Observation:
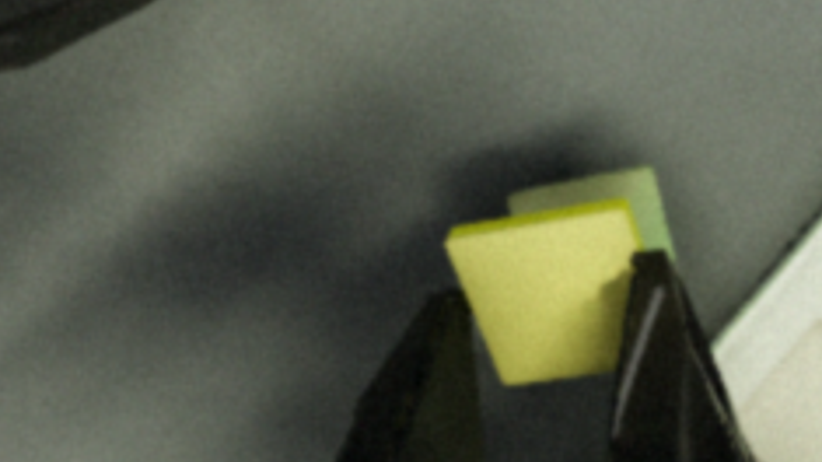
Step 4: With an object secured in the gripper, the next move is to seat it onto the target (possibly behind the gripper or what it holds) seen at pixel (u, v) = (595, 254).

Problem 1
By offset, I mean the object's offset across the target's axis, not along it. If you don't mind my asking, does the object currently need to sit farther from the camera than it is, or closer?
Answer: farther
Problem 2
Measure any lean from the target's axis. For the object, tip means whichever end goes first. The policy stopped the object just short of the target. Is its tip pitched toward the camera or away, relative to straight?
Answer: Its tip is pitched toward the camera.
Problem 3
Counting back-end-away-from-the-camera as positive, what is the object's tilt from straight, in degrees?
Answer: 17 degrees
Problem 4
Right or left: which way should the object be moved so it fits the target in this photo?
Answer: right
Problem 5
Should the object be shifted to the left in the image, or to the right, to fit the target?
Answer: It should be shifted to the right.
